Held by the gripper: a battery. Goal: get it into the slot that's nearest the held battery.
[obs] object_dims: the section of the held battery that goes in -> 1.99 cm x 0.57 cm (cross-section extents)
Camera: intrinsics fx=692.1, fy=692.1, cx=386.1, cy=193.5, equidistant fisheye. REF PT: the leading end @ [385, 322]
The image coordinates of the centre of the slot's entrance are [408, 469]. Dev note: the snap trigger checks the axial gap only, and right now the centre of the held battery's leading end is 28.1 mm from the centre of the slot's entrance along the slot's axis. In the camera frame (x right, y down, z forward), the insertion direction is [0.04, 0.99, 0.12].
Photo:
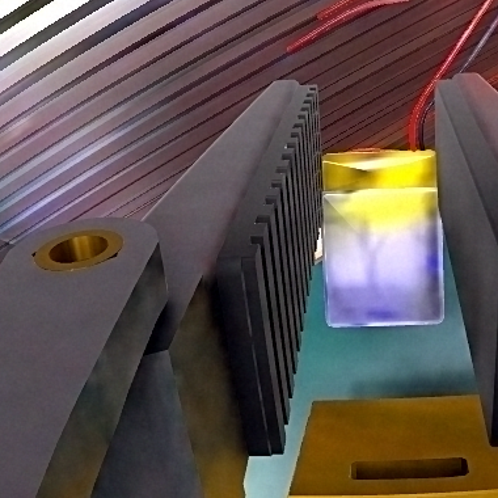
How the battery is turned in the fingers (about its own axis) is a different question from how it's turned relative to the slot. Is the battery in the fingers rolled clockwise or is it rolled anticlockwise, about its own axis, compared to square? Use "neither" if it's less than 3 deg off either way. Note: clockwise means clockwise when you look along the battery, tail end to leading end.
neither
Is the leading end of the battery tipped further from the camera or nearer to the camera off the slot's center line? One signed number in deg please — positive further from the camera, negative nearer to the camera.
0
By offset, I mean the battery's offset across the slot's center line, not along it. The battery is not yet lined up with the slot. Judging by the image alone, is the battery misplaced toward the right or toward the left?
Toward the left
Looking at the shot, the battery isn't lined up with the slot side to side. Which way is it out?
Left
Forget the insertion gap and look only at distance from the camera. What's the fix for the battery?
Move it toward the camera.
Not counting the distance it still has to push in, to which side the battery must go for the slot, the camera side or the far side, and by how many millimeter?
To the camera side, 2 mm.
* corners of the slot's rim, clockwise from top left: [350, 461], [466, 457], [470, 476], [348, 480]
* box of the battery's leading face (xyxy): [325, 315, 444, 328]
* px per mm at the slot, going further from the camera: 2.7
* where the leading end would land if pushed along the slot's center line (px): [391, 465]
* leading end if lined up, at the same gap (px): [404, 324]
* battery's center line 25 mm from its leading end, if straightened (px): [379, 176]
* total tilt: 0 deg
